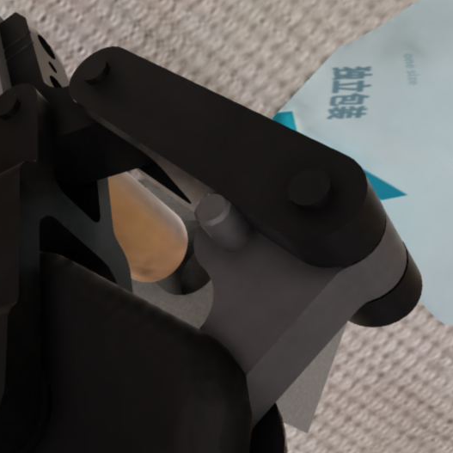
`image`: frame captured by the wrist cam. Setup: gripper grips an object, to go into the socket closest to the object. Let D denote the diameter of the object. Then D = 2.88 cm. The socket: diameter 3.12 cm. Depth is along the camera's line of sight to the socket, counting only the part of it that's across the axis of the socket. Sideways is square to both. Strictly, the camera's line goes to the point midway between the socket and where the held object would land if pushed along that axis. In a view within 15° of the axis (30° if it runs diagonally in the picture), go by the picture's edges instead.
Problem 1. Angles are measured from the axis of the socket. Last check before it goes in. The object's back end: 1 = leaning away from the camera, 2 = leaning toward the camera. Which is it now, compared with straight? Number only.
2

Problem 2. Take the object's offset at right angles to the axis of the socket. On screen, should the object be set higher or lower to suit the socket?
higher

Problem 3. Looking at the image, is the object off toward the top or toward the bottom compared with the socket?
It's off toward the bottom of the image.

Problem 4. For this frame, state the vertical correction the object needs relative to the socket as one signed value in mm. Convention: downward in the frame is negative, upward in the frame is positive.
+4 mm

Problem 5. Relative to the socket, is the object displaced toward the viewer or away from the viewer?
Toward the viewer

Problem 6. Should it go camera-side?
No.
